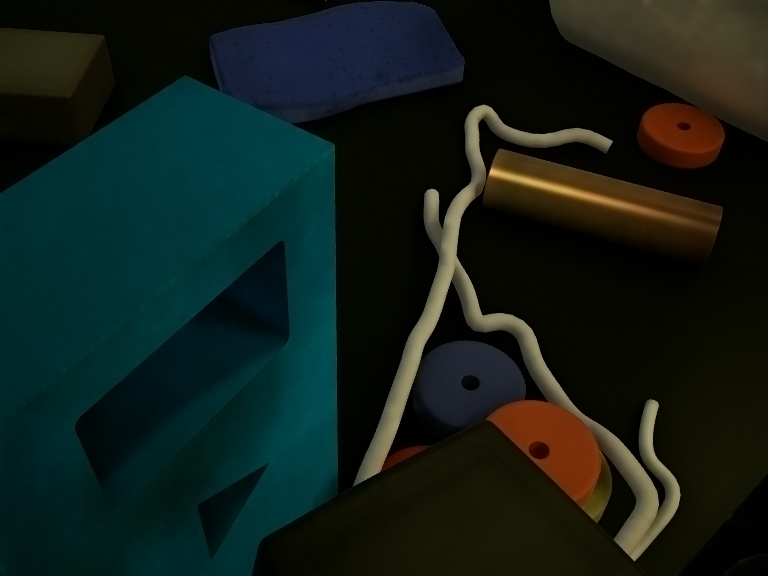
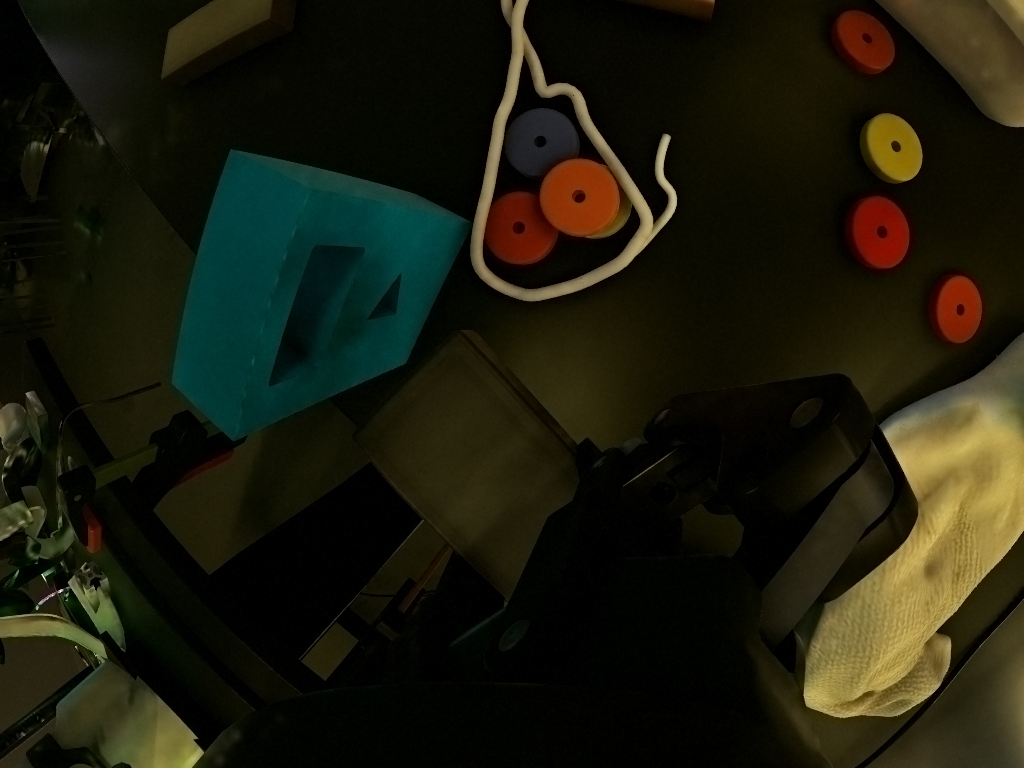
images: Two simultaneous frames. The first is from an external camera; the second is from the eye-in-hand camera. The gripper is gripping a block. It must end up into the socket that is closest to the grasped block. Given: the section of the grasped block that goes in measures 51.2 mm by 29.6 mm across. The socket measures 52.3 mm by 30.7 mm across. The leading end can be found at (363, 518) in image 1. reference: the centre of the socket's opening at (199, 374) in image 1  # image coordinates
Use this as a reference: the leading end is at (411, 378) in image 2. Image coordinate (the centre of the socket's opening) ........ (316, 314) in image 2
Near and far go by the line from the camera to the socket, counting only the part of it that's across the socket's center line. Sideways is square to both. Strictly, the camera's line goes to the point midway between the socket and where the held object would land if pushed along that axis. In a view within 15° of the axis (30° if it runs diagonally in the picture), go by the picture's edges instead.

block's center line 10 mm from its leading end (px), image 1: (399, 562)
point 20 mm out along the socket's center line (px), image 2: (358, 343)
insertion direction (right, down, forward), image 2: [-0.85, -0.52, 0.10]
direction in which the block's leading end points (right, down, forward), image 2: [-0.67, -0.74, -0.02]
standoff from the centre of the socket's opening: 40 mm
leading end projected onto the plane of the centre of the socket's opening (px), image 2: (324, 320)
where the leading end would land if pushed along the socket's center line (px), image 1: (192, 406)
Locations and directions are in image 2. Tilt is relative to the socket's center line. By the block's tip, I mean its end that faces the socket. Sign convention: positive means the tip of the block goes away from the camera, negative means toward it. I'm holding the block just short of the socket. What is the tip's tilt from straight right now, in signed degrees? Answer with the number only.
-9
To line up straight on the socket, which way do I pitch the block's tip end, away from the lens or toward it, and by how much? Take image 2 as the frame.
Away from the lens, 9°
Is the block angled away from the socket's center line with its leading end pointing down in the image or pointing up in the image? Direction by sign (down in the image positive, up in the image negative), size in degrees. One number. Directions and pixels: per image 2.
-16
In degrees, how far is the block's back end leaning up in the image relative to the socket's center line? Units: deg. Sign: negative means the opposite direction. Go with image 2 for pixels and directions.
-16
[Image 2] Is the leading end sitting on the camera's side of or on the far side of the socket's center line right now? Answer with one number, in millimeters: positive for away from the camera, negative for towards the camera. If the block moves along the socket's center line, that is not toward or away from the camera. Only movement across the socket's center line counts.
7
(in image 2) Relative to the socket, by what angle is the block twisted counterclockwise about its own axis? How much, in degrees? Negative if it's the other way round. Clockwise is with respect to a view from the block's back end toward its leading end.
-13
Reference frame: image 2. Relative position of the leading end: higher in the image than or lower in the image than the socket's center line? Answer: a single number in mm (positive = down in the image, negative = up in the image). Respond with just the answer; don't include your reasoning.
0
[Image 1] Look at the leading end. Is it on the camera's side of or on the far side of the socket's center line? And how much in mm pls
far side, 4 mm
